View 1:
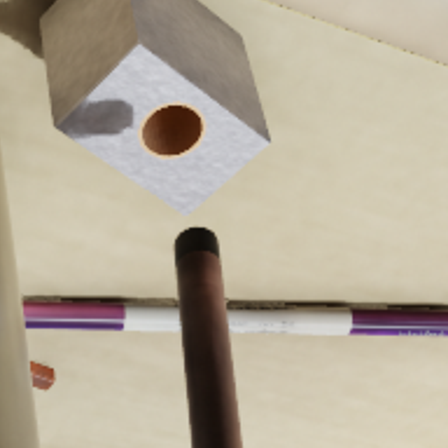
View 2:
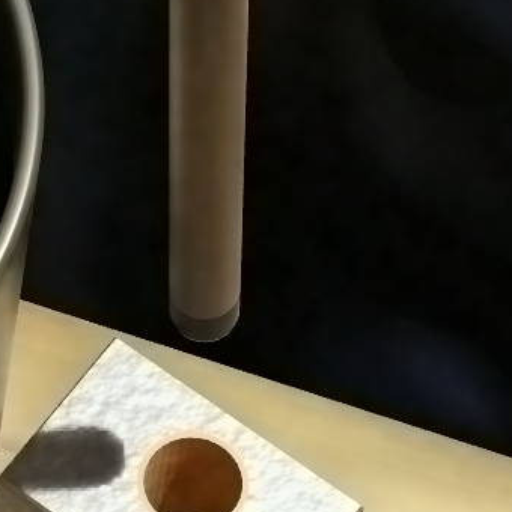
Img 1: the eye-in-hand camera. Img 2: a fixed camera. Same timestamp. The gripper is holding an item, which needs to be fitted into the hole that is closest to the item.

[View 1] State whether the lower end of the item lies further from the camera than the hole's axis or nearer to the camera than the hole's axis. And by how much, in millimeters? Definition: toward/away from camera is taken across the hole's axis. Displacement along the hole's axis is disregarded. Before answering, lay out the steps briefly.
View 1: leading end at [195, 240], hole at [172, 131]
View 2: leading end at [204, 313], hole at [193, 482]
Let g be the gap along the axis, d the offset away from view 1's camera, and s the offset to the right in view 1
s ≈ 0.0 mm
In view 1 it looks 18.8 mm out along the axis: 0.62 g + 0.78 d = 18.8
In view 2 it looks 18.7 mm out along the axis: 0.43 g - 0.8 d + 0.43 s = 18.7
Solving: g = 35.6 mm, d = -4.2 mm
So: nearer, 4.2 mm

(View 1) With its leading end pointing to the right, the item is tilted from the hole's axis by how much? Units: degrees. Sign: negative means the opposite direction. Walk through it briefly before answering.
Leading end at [195, 240]
30 mm back along its center line: [208, 369]
If it were straight, that would be at [222, 367]
The difference has a component of 13.6 px to the left
At about 6.27 px/mm, that's 13.6 / 6.27 = 2.2 mm
Its rear end leans asin(2.2 / 30) = 4° that way, so its leading end points to the right
So: 4
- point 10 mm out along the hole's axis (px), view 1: [179, 164]
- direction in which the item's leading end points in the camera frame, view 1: [-0.01, -0.81, 0.58]
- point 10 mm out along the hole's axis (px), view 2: [199, 446]
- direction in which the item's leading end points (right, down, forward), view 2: [-0.01, 0.36, 0.93]
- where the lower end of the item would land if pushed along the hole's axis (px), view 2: [181, 450]
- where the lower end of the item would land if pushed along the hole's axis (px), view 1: [168, 112]

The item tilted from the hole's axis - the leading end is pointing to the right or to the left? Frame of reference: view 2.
right

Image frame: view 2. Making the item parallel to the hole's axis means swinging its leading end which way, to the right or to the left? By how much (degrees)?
left, 4°
